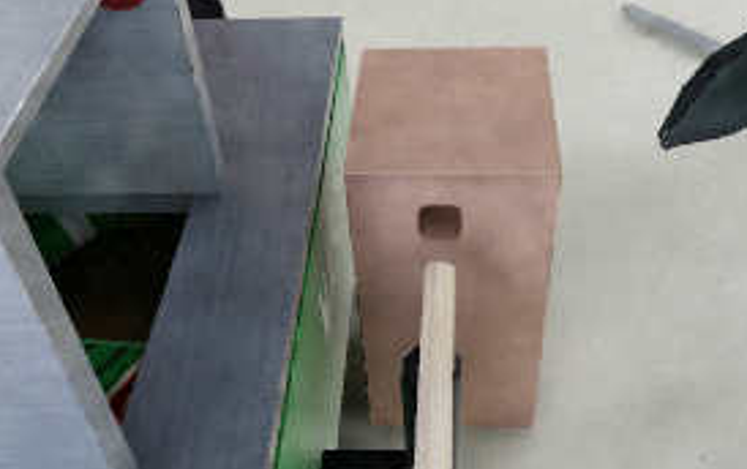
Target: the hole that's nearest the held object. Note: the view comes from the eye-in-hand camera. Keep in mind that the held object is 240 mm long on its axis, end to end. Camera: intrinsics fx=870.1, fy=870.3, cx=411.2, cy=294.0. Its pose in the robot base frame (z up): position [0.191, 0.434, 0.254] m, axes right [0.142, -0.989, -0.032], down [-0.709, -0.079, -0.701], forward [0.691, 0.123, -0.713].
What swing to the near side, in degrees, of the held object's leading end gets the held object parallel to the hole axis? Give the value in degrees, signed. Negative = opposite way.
5.6
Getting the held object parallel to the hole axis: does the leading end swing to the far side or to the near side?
Near side
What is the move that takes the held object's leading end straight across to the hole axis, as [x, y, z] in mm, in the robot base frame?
[0.0, 0.3, 1.7]
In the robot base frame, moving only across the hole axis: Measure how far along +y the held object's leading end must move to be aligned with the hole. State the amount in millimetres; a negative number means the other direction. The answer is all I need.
0.3
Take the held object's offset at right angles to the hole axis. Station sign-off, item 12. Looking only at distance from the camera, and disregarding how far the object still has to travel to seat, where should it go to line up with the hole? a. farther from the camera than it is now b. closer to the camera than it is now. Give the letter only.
b
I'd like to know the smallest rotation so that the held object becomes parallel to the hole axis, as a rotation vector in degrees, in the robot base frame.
[1, -6, 0]
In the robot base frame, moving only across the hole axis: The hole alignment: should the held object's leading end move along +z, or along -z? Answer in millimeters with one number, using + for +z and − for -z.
1.7
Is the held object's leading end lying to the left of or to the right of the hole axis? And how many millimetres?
Right, 0.3 mm
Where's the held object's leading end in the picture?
(439, 273)
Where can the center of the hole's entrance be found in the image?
(439, 222)
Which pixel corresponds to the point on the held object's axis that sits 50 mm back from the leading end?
(434, 415)
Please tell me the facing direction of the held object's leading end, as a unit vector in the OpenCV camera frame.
[0.05, -0.64, 0.77]
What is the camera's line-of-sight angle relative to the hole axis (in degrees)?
40.8°
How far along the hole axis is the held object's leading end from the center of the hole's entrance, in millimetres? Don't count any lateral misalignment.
18.4 mm
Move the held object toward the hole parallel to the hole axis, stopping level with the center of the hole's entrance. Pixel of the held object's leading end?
(440, 227)
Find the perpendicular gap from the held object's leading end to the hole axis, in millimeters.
1.7 mm
